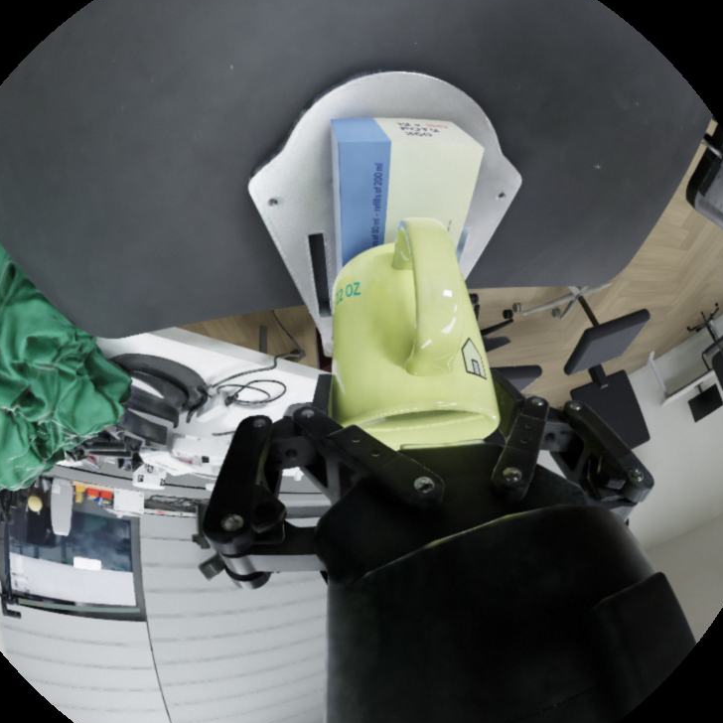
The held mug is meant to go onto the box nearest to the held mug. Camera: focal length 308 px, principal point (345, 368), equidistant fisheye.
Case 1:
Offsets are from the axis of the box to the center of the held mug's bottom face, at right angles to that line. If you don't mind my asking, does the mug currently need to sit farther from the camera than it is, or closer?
farther

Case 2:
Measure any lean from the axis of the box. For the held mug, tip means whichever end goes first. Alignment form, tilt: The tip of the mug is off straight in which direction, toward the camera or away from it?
The tip is off straight by 3° away from the camera.

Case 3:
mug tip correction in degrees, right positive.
-6

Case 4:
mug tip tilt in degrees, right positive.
6
